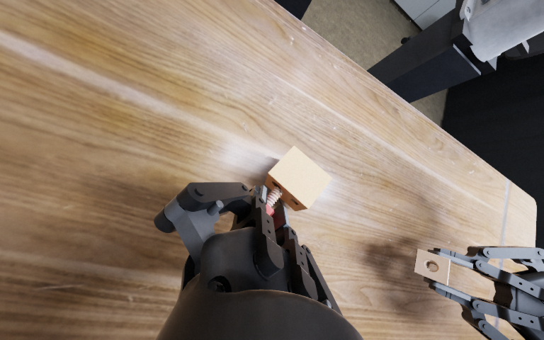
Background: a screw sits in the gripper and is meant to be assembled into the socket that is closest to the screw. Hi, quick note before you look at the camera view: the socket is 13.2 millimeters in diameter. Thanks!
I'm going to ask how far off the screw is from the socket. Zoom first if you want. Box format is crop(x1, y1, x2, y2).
crop(220, 140, 320, 240)
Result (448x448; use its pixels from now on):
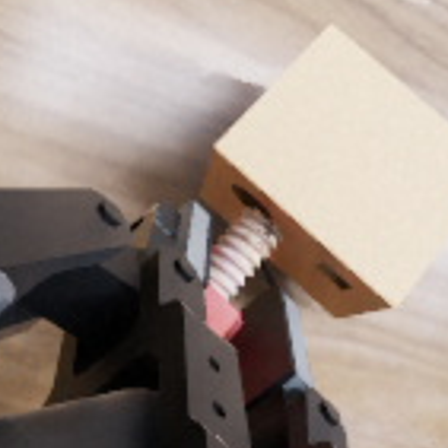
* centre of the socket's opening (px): (251, 203)
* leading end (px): (266, 221)
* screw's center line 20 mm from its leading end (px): (212, 283)
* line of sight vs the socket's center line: 76 degrees
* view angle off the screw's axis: 78 degrees
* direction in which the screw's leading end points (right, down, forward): [0.66, -0.70, 0.27]
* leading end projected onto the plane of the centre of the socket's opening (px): (269, 218)
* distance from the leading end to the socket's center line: 5.8 mm
